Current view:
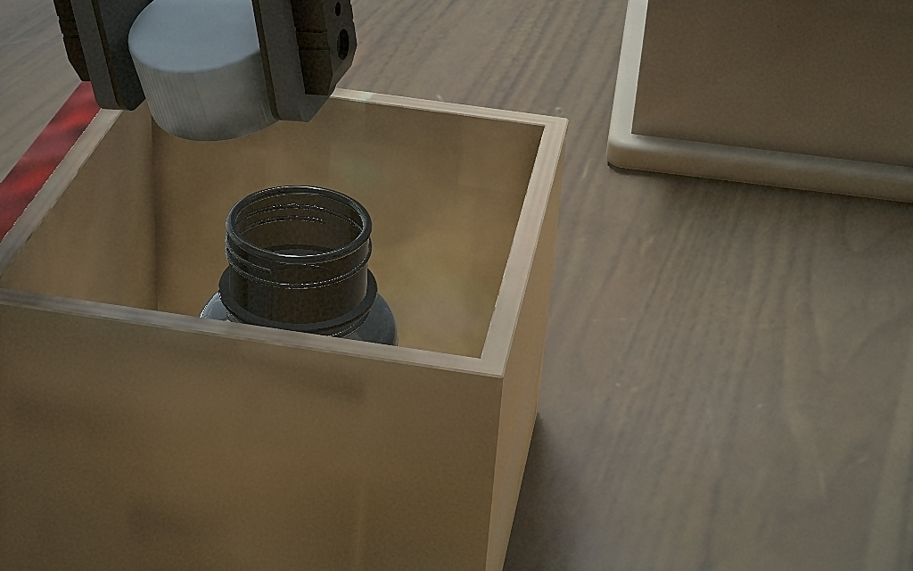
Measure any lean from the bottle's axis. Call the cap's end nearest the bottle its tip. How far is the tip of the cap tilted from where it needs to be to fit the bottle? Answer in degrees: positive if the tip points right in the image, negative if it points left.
+14°
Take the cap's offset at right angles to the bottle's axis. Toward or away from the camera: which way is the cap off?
Away from the camera
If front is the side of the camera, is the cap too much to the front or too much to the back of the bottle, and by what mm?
Too much to the back, 13 mm.
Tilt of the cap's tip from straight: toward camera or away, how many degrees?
Away, 9°
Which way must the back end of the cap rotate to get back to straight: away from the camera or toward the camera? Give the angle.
Away from the camera, 9°
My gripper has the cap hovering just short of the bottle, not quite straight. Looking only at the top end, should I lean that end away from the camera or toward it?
Away from the camera.
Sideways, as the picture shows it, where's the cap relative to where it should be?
Too far left
